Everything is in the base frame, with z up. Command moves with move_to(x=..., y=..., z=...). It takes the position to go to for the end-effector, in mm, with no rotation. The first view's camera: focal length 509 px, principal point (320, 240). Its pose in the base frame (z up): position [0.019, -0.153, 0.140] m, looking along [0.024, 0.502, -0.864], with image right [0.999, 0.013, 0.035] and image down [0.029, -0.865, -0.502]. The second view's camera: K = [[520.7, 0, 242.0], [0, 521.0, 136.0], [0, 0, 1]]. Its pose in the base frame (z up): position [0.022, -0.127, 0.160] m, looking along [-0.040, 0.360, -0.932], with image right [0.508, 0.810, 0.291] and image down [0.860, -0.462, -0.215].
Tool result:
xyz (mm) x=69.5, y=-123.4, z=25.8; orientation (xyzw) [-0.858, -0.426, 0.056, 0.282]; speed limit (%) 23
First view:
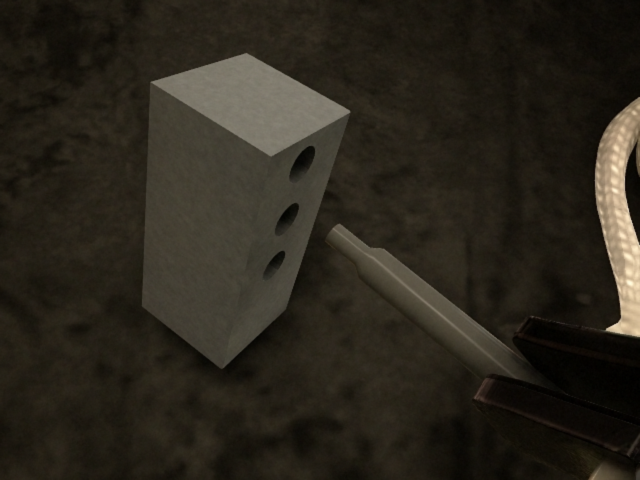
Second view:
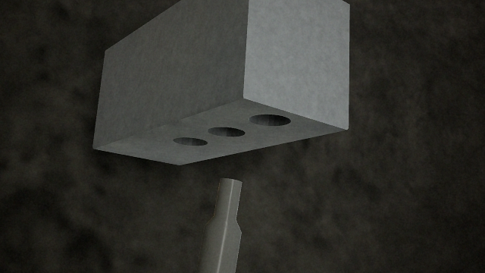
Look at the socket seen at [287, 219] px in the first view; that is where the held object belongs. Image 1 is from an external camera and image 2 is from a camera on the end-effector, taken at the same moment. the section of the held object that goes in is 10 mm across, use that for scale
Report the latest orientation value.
[-0.858, -0.426, 0.056, 0.282]
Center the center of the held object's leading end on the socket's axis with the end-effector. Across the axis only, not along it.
move_to(x=69.4, y=-123.6, z=17.8)
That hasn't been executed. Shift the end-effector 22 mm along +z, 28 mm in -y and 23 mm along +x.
move_to(x=92.5, y=-151.4, z=47.8)
